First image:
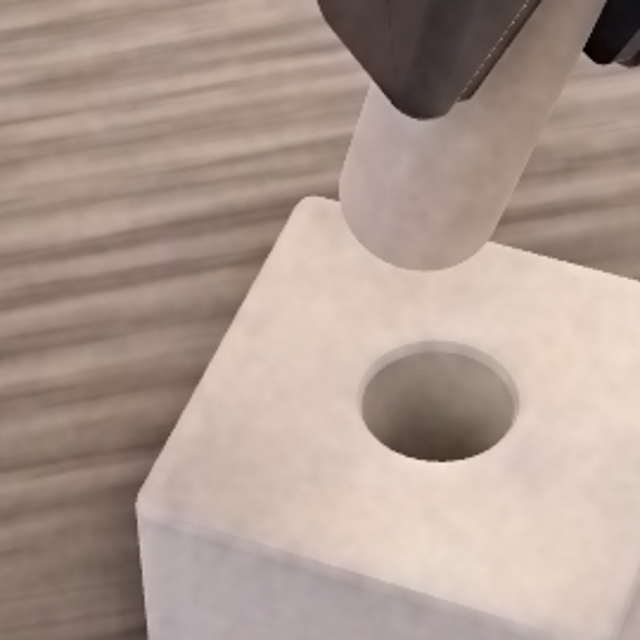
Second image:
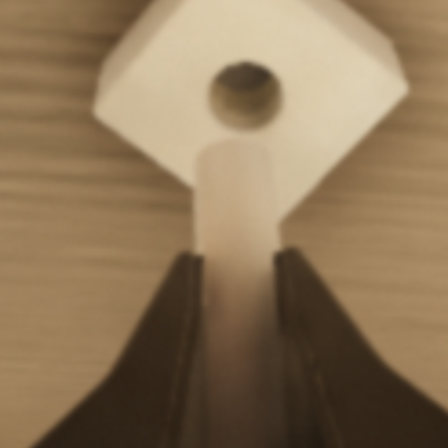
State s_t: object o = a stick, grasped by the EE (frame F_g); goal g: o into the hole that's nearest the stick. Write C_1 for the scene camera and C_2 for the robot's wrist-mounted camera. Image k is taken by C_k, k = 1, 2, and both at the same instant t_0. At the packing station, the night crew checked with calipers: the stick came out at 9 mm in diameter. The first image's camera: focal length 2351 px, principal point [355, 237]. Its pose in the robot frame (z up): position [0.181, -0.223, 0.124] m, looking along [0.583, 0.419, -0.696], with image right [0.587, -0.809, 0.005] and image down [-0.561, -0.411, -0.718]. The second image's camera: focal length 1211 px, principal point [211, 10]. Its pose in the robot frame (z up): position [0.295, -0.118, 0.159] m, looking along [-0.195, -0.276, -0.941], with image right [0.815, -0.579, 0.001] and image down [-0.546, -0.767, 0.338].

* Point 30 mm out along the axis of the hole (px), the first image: [454, 8]
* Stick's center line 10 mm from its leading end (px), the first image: [452, 117]
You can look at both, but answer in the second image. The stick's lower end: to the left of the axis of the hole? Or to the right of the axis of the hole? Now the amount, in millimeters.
1.8 mm left
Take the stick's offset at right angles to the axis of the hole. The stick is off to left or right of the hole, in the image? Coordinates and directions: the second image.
Left
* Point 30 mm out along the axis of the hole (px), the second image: [253, 216]
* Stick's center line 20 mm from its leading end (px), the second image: [241, 314]
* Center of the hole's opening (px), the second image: [245, 99]
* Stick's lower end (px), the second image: [233, 163]
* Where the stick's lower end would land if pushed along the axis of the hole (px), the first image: [411, 407]
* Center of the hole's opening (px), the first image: [438, 396]
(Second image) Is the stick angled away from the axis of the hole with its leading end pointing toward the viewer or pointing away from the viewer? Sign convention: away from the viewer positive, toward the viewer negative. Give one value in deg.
-22.8
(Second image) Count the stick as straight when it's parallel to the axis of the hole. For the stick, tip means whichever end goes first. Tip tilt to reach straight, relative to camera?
22.8° away from the camera.
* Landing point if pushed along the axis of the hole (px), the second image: [230, 101]
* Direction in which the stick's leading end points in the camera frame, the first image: [-0.15, 0.41, 0.90]
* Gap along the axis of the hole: 17.2 mm
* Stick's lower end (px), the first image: [418, 199]
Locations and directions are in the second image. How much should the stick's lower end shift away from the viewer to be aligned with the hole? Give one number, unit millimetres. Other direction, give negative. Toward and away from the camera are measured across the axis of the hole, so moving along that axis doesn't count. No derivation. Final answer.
-0.2
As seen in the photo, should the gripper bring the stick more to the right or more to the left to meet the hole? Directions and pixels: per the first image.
It should bring it more to the right.
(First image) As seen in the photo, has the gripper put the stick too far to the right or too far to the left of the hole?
It has put it too far to the left.
